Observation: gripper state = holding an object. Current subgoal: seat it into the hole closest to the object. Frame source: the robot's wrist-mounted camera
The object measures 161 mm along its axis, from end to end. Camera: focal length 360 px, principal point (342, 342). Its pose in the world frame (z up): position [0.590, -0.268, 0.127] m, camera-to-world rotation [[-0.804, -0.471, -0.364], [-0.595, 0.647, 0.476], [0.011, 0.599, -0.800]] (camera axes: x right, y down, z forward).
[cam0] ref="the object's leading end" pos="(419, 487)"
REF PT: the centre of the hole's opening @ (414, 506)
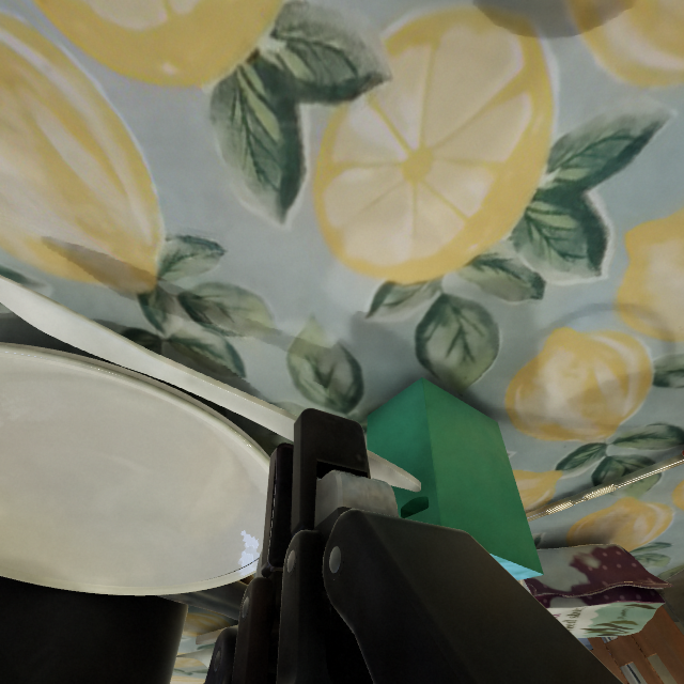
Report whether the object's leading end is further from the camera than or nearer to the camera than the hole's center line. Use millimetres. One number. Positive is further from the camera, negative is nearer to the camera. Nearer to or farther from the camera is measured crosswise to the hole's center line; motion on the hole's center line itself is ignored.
-5.9
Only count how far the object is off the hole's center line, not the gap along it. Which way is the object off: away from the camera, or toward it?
toward
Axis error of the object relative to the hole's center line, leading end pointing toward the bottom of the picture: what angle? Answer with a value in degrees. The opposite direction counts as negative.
+2
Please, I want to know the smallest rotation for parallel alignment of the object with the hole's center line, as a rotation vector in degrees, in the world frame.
[0, -10, -9]
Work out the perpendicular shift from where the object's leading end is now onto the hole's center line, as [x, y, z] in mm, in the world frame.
[0.0, 8.8, 1.2]
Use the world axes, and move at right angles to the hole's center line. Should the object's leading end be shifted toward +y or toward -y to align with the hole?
+y
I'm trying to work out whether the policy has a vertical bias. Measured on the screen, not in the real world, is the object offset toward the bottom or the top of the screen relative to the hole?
Top
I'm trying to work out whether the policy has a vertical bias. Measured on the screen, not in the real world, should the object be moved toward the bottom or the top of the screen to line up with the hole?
Bottom
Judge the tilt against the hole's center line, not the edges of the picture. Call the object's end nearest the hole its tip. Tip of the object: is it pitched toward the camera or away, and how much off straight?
Toward, 13°
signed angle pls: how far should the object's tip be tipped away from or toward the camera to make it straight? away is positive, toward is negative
+13°
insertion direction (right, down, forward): [0.80, 0.47, 0.36]
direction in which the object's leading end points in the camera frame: [0.87, 0.46, 0.15]
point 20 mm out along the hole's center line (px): (371, 488)
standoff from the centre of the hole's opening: 5.3 mm
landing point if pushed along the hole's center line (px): (430, 492)
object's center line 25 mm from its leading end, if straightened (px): (364, 463)
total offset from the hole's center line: 8.9 mm
